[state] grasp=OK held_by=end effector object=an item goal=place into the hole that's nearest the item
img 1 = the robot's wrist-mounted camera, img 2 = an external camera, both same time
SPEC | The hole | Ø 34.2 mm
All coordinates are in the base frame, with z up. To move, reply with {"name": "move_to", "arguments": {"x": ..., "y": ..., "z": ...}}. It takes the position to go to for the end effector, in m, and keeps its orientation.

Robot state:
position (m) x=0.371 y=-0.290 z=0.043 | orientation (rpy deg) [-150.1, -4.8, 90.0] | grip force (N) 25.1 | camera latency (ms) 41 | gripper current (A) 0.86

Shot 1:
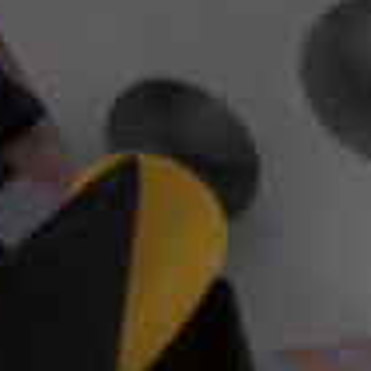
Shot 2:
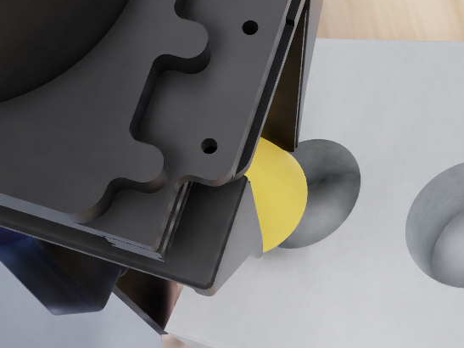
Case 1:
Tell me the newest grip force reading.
25.1 N
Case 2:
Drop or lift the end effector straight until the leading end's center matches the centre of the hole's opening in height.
{"name": "move_to", "arguments": {"x": 0.371, "y": -0.290, "z": 0.036}}
